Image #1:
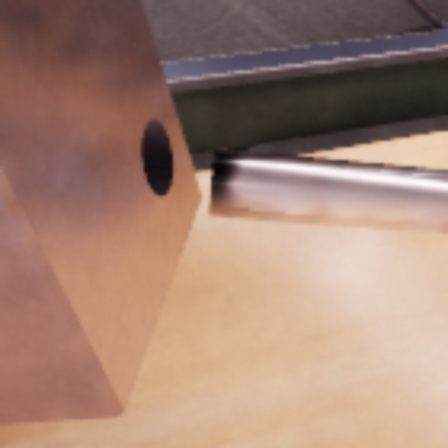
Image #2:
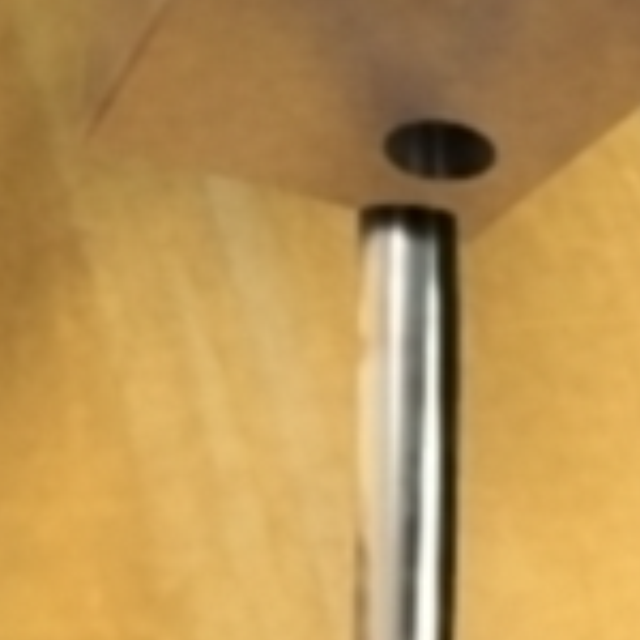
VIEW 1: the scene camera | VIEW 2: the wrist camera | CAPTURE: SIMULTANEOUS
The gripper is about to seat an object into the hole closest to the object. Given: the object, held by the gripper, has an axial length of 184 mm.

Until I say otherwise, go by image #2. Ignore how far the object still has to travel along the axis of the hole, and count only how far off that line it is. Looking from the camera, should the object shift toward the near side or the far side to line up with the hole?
Near side
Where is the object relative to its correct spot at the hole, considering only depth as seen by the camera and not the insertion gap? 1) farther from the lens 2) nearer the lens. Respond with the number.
1
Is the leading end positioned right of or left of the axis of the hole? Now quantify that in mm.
left, 2.6 mm
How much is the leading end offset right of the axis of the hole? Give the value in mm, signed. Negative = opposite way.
-2.6
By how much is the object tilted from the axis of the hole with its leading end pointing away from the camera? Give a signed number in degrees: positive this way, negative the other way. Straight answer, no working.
-19
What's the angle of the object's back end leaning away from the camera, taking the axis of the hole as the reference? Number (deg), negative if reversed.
19
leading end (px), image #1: [210, 182]
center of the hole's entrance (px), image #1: [158, 158]
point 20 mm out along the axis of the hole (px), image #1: [332, 143]
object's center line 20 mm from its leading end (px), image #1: [380, 196]
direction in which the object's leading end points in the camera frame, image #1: [-0.97, -0.07, -0.24]
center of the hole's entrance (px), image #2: [439, 151]
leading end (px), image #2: [407, 214]
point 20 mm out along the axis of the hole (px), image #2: [441, 349]
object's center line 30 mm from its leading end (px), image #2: [403, 558]
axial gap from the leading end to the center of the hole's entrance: 5.6 mm
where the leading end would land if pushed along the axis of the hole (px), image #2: [407, 163]
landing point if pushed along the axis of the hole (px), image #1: [162, 186]
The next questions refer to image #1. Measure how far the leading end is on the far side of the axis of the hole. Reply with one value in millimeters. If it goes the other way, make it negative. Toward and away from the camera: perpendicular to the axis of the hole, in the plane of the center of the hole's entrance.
0.3
